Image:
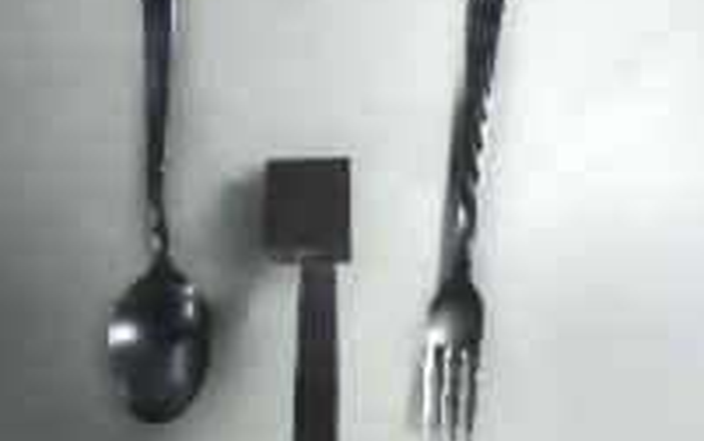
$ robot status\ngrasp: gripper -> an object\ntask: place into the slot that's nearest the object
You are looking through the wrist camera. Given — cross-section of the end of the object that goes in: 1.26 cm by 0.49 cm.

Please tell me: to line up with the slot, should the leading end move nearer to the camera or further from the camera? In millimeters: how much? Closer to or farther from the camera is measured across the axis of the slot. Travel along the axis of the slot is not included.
Hard to tell from this view: somewhere between 11.0 mm nearer and 3.0 mm further. A closer look or another angle would help.

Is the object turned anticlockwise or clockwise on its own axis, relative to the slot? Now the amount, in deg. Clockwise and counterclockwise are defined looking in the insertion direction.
Hard to tell from this view: probably between 24 deg clockwise and 21 deg anticlockwise. I'd look again from closer, or from another side.

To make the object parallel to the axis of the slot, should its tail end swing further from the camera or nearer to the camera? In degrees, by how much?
Further, 21 deg

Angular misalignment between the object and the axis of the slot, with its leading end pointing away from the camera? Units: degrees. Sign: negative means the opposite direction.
+21

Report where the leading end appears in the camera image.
(317, 259)

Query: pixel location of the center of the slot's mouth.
(317, 254)

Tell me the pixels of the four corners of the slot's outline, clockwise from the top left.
(295, 250), (337, 250), (338, 257), (297, 258)

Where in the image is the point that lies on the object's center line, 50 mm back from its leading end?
(315, 387)

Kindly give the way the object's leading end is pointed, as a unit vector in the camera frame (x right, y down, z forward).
[0.00, -0.76, 0.64]

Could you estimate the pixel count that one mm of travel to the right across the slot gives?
2.9

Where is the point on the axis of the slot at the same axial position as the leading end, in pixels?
(317, 259)

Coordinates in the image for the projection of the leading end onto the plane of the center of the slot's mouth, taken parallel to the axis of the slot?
(317, 254)

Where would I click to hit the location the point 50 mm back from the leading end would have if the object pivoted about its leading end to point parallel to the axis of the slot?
(316, 407)
